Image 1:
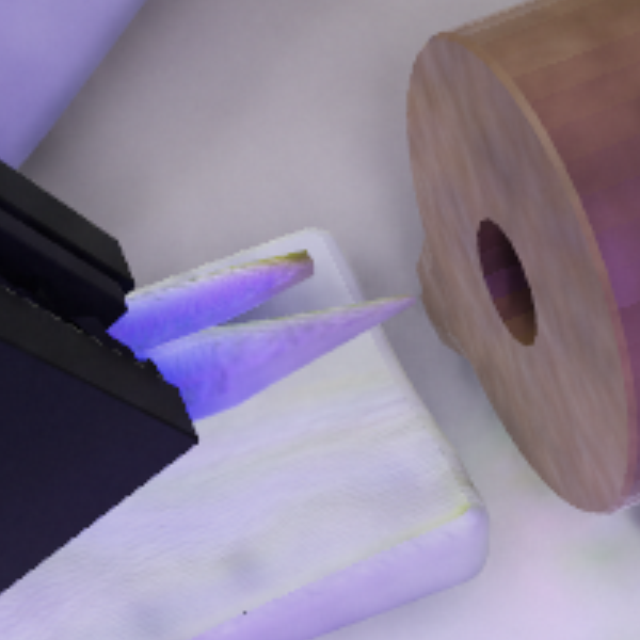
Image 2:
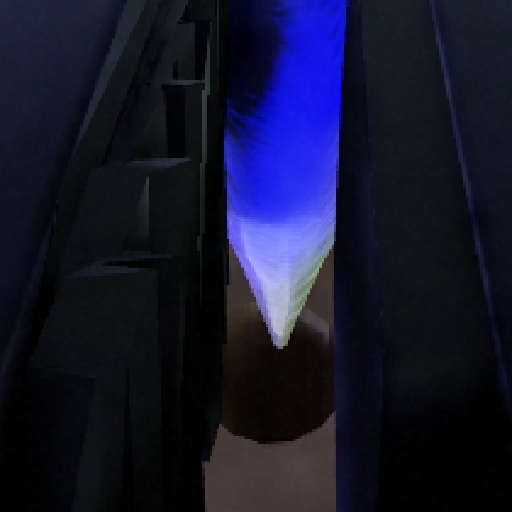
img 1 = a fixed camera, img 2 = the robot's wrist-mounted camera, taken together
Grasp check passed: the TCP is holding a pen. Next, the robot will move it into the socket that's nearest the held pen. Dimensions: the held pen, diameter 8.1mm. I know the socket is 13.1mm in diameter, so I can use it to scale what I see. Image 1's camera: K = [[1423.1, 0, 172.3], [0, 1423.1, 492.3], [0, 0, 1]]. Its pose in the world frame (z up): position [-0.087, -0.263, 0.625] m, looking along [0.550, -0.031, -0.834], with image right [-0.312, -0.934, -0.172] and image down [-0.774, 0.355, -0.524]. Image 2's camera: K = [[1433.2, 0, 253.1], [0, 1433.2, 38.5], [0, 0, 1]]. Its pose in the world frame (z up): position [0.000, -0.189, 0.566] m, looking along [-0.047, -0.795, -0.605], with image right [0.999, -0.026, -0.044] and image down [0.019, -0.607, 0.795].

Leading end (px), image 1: (413, 298)
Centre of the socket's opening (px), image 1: (506, 283)
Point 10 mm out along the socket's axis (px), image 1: (411, 318)
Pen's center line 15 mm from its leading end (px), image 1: (269, 350)
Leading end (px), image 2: (280, 340)
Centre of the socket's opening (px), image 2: (271, 369)
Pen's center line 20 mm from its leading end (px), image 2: (281, 215)
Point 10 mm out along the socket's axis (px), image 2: (269, 317)
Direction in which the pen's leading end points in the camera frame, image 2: [0.01, 0.60, 0.80]
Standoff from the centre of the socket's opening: 9.3 mm
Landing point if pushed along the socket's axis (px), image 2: (281, 388)
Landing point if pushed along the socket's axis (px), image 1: (502, 265)
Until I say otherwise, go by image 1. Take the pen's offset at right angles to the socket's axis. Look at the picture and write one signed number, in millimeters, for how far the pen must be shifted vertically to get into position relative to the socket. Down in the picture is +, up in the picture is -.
+1.8 mm
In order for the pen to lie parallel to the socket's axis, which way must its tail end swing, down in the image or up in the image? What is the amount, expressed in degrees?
1° down
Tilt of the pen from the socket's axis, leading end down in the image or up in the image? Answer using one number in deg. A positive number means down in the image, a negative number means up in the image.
1
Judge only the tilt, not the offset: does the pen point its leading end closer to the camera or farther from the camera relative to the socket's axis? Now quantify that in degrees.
0°
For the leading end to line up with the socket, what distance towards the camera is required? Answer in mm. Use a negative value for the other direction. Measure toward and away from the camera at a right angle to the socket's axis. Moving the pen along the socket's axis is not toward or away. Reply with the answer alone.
-0.8
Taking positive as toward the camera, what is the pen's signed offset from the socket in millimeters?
+0.8 mm
